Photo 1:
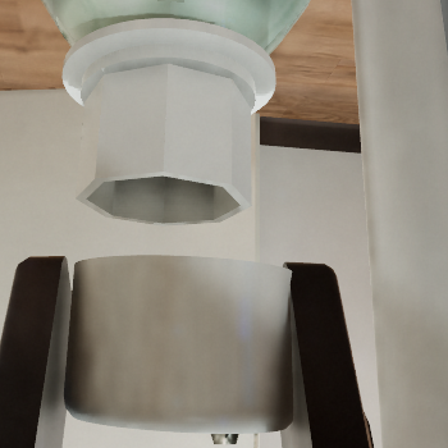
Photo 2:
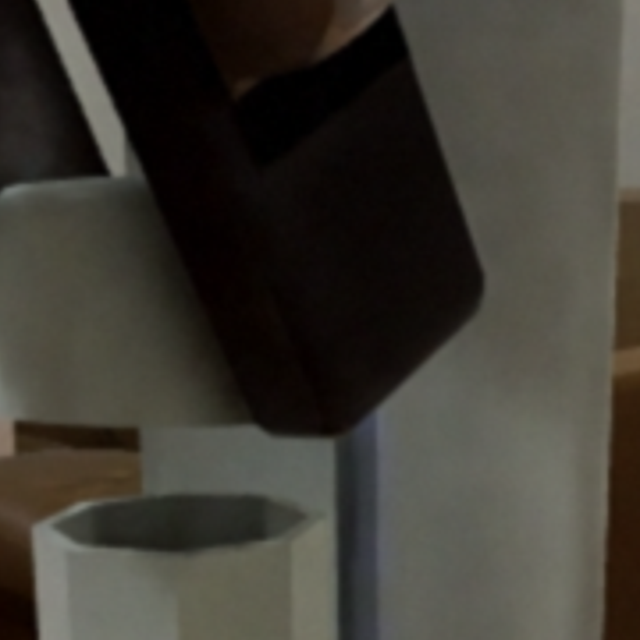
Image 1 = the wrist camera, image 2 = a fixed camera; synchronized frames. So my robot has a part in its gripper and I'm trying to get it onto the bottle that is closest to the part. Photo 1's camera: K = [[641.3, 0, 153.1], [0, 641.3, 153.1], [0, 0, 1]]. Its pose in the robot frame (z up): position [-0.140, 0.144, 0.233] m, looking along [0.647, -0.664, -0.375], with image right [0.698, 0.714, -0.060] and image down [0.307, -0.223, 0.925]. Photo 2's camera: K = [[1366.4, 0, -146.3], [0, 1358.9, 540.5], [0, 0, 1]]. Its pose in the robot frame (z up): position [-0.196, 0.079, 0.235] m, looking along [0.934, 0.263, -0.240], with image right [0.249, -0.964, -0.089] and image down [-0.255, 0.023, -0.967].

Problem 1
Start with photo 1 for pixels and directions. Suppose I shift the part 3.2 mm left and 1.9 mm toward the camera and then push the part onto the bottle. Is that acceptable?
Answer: No. Tilt the part's back end 5° toward the camera, pivoting on its leading end. Then make that move, and push it straight on.
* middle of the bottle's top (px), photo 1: (163, 203)
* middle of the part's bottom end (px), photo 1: (183, 271)
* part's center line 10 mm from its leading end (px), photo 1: (181, 347)
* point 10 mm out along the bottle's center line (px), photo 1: (159, 274)
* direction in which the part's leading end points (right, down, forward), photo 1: [0.05, -0.95, 0.29]
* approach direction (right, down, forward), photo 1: [0.06, -0.93, 0.38]
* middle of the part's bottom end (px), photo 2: (161, 409)
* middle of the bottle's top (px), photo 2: (175, 519)
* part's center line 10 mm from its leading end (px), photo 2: (164, 293)
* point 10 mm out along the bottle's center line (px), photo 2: (172, 404)
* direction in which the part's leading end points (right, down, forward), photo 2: [0.02, 0.98, 0.19]
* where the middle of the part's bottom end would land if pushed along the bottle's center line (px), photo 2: (165, 509)
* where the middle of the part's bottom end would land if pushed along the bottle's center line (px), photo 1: (186, 208)
